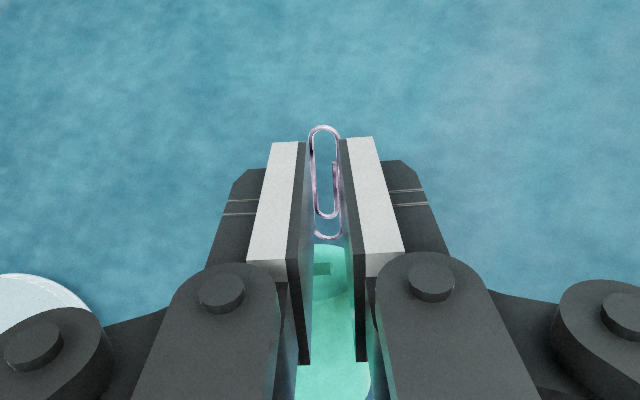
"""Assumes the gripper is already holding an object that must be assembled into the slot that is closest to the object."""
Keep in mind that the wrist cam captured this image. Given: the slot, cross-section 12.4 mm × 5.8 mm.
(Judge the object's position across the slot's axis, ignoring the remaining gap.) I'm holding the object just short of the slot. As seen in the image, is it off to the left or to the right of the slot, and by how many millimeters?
To the right, 5.6 mm
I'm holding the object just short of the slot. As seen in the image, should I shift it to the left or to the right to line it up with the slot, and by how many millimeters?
To the left, 5.6 mm
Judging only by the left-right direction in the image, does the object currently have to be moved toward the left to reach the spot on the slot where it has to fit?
Yes
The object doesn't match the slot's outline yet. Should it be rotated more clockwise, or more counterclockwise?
It should be rotated more counterclockwise.
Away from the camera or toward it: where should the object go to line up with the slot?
Toward it
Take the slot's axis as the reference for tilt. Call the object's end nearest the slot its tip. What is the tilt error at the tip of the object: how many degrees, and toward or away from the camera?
13.4° away from the camera
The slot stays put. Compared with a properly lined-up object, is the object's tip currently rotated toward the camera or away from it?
The tip is rotated 13.4° away from the camera.
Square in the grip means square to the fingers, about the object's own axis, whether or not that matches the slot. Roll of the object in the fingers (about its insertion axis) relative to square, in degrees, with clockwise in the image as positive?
12.1°
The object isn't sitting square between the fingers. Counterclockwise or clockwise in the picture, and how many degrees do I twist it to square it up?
Counterclockwise, 12.1°
